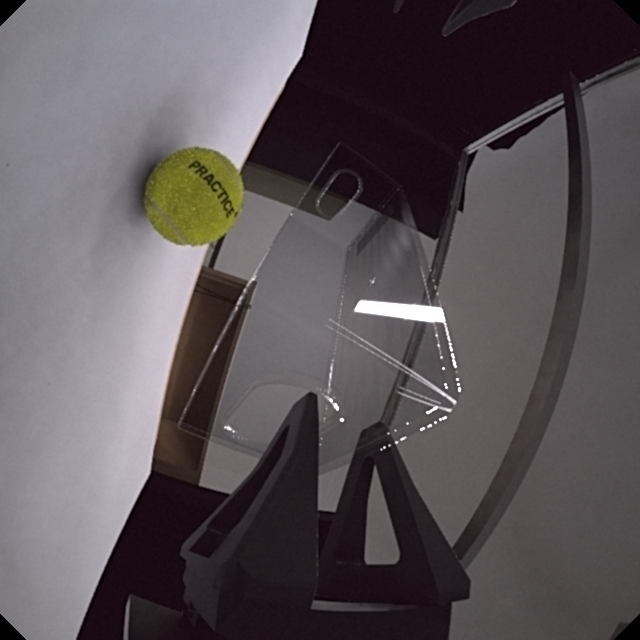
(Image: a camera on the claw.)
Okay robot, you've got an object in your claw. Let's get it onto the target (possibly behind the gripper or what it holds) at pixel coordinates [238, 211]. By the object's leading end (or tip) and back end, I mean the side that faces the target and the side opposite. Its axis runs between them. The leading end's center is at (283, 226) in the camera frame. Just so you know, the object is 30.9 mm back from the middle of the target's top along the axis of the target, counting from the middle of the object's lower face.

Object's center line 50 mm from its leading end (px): (347, 266)
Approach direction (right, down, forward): [-0.92, -0.31, -0.22]
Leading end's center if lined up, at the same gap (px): (283, 227)
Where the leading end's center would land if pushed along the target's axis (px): (238, 211)
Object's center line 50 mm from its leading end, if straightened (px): (353, 253)

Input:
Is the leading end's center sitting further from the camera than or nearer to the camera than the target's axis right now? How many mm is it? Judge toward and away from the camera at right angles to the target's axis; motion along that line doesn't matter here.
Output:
Hard to tell from this view: probably between 16 mm nearer and 2 mm further. I'd look again from closer, or from another side.

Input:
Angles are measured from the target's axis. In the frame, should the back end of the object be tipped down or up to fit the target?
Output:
up

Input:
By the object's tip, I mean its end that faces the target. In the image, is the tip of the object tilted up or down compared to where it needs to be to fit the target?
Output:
up
